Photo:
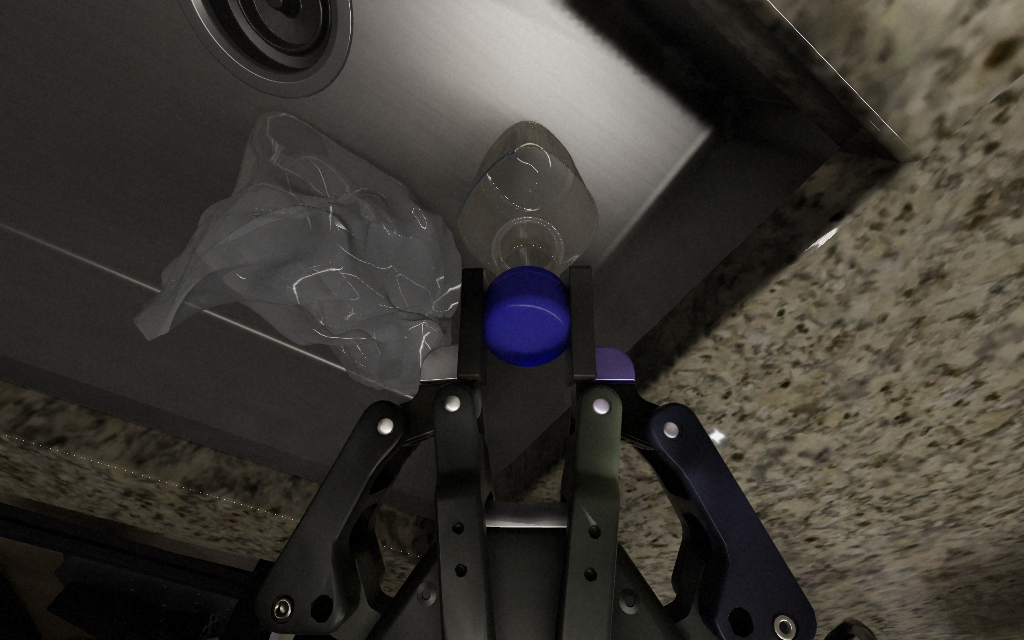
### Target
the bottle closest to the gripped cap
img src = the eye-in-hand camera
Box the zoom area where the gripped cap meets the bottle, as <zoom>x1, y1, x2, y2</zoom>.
<zoom>470, 230, 620, 380</zoom>
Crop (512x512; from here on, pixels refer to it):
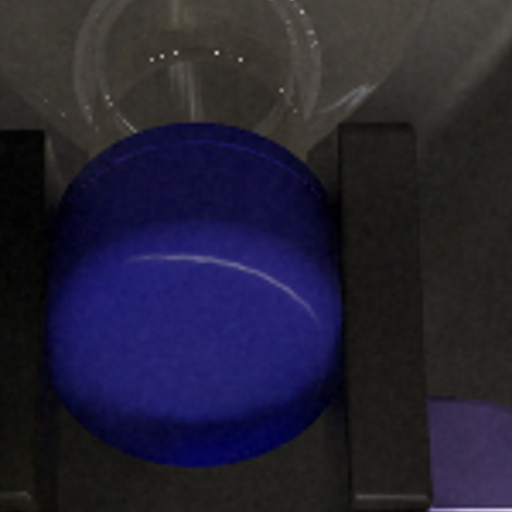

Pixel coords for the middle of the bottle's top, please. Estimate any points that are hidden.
[197, 149]

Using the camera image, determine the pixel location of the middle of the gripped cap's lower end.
[194, 247]

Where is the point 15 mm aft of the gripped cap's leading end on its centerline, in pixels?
[194, 337]

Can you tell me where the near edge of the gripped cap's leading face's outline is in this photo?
[193, 120]

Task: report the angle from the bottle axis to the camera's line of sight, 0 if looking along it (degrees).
27 degrees

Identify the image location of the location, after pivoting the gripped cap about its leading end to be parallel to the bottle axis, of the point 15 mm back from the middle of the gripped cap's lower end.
[195, 331]

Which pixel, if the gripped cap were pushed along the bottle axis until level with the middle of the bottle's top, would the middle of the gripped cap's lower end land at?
[194, 165]

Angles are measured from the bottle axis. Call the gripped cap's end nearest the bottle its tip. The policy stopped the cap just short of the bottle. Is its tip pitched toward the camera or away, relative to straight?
Its tip is pitched toward the camera.

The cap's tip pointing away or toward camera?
toward

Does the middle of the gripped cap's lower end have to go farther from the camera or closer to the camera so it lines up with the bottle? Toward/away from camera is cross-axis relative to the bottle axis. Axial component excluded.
closer
